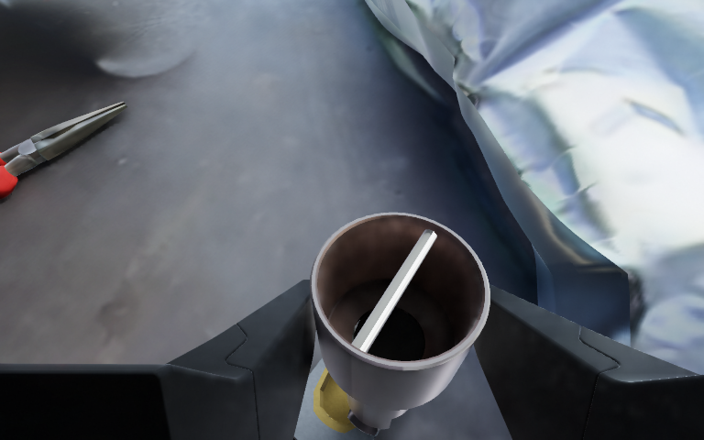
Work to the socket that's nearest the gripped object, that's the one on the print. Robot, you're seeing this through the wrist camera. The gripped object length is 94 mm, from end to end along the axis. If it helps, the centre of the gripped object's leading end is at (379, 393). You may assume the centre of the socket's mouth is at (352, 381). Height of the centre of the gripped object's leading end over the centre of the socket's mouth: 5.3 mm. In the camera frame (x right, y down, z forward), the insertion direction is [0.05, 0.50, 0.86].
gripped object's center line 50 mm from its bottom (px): (386, 348)
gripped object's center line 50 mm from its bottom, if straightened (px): (381, 376)
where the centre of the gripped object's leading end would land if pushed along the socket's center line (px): (379, 394)
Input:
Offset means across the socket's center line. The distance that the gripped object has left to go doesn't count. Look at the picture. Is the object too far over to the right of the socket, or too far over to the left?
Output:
right
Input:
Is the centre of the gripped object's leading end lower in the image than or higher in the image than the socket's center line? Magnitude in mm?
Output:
lower, 5.4 mm
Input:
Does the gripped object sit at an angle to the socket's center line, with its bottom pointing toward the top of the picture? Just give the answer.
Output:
no
